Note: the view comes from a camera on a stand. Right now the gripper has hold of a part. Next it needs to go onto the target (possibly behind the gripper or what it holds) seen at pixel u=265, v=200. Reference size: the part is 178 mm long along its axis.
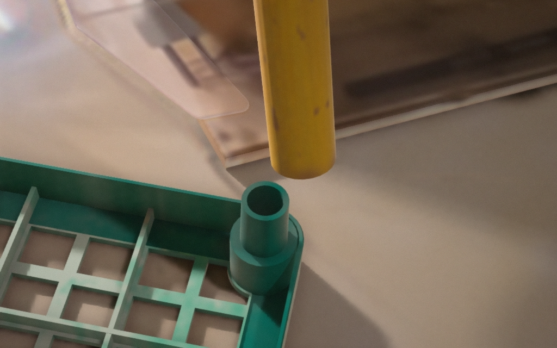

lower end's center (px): [303, 158]
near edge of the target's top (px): [263, 220]
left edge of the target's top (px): [241, 198]
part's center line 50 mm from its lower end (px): [291, 11]
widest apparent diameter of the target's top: 48 px
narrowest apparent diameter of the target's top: 39 px
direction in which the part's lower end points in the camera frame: [0.08, 0.77, 0.63]
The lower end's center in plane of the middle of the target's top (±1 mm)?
no
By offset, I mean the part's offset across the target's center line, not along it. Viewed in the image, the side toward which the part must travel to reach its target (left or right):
Left
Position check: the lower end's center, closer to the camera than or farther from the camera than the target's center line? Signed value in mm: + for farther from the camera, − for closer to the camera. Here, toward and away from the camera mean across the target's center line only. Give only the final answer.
-2
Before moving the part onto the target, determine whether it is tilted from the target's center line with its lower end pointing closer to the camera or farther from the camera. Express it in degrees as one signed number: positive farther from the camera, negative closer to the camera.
-13.8
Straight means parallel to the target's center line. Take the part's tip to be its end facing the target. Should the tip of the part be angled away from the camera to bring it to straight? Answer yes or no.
yes
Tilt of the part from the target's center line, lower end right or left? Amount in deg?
right, 7.3°
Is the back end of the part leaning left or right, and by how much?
Left, 7.3°
